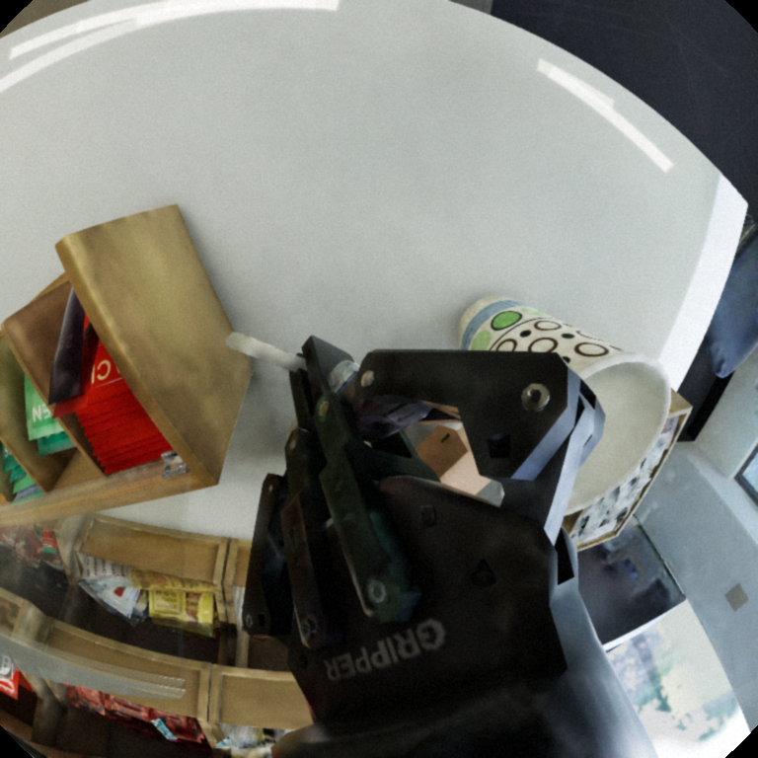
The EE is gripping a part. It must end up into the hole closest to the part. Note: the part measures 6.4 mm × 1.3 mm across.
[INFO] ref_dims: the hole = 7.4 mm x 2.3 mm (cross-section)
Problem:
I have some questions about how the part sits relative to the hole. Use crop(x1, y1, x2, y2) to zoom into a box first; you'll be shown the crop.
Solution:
crop(410, 370, 510, 470)
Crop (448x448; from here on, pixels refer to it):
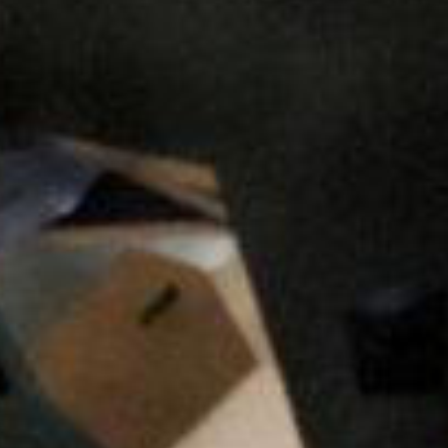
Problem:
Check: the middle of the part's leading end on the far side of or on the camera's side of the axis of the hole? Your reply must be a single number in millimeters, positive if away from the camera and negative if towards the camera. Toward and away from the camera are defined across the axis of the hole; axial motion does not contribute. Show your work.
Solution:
Leading end at (228, 252), hole at (158, 305)
Gap along the axis ≈ 1.2 mm
Pushed straight in, it lands at (234, 254)
Its miss has a component of 54.3 px towards the camera
Scale that way ≈ 5.58 px/mm
Offset = 54.3 / 5.58 = 9.7 mm
Final answer: -9.7
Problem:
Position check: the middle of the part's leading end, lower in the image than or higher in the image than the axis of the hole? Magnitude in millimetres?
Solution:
9.7 mm higher
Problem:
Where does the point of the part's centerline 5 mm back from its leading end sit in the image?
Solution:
(207, 245)
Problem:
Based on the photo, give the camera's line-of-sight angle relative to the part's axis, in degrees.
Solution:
35
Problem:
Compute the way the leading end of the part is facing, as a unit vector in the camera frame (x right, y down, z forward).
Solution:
[0.71, 0.30, 0.64]
